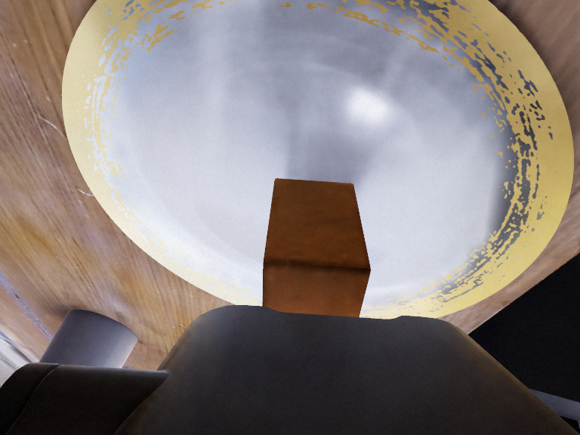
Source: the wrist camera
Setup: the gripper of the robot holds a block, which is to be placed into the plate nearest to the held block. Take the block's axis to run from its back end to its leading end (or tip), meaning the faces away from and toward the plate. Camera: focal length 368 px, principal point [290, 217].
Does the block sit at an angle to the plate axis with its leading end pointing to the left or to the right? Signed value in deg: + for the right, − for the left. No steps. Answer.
-8

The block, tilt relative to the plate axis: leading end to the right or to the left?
left

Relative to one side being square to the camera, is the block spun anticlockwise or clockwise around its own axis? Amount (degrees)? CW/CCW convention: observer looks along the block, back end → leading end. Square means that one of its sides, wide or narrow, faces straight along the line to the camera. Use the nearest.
4° clockwise

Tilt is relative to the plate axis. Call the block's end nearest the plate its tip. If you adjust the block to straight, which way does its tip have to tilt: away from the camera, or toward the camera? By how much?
Toward the camera, 14 degrees

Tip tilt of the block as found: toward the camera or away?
As found, the tip is tilted 14° away from the camera.

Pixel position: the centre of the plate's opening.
[291, 215]

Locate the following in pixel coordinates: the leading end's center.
[304, 264]

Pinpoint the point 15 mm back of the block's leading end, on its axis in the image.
[304, 286]

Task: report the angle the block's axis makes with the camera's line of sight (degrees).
43

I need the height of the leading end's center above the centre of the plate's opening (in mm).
30

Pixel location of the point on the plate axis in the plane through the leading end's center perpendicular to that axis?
[278, 257]

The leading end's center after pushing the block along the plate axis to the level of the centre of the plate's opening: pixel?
[315, 220]
